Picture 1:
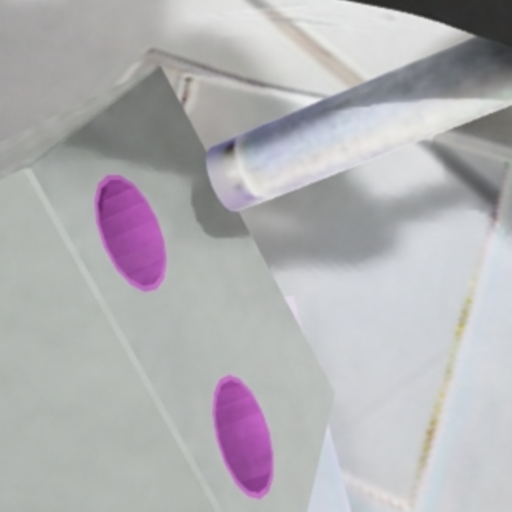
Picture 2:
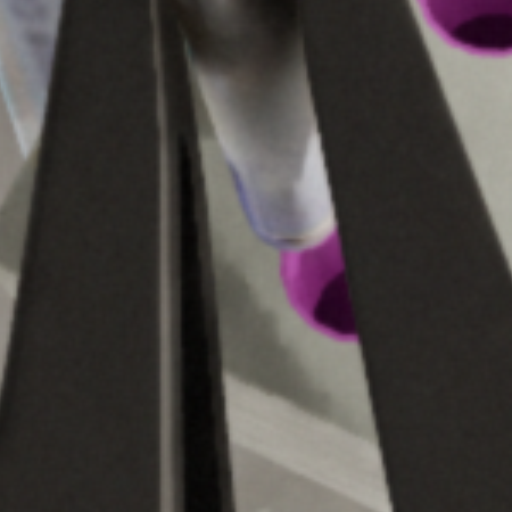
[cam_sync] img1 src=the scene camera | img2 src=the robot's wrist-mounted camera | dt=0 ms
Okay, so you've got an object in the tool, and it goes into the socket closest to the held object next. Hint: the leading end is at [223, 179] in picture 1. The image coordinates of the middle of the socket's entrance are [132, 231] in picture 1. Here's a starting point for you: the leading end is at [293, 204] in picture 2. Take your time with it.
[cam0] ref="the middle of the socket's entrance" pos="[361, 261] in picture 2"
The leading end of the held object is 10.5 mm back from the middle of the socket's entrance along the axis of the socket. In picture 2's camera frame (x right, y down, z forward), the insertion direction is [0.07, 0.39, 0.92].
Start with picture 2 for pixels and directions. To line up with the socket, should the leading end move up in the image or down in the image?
down
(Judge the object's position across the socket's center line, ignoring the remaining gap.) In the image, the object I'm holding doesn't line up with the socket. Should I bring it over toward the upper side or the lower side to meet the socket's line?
lower
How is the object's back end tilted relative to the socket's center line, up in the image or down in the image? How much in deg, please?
1° up
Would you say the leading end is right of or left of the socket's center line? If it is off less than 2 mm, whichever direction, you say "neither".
left
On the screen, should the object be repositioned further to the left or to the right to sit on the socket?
It should be repositioned further to the right.
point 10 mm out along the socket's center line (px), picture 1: [208, 199]
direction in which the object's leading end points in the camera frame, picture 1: [-0.87, 0.39, 0.31]
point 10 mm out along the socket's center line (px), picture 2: [353, 231]
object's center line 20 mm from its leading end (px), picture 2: [272, 125]
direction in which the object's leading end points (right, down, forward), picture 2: [0.06, 0.41, 0.91]
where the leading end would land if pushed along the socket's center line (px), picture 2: [304, 237]
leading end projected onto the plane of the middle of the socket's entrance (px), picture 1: [146, 212]
